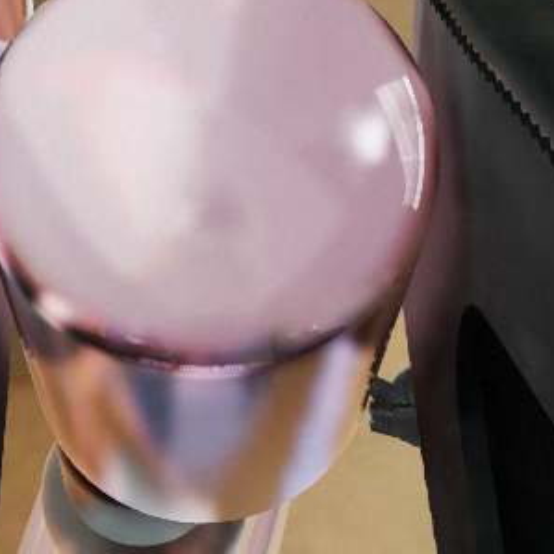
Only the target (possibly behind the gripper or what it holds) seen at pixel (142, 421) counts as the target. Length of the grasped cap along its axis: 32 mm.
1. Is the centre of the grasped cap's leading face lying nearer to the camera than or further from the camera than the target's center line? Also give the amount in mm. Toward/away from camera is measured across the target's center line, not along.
2.1 mm nearer
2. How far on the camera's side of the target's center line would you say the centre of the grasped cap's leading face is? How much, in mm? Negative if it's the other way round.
2.1
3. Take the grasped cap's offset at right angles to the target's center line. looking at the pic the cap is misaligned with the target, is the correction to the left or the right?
to the left
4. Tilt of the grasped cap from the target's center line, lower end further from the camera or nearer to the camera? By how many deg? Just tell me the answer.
3.6 deg further
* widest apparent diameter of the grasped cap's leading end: 337 px
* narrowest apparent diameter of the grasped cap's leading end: 322 px
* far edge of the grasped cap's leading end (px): [204, 200]
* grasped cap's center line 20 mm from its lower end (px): [207, 226]
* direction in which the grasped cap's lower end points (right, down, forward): [-0.07, 0.41, 0.91]
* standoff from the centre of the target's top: 17.9 mm
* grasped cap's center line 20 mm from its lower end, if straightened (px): [214, 201]
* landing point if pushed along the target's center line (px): [200, 451]
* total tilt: 3.7 deg
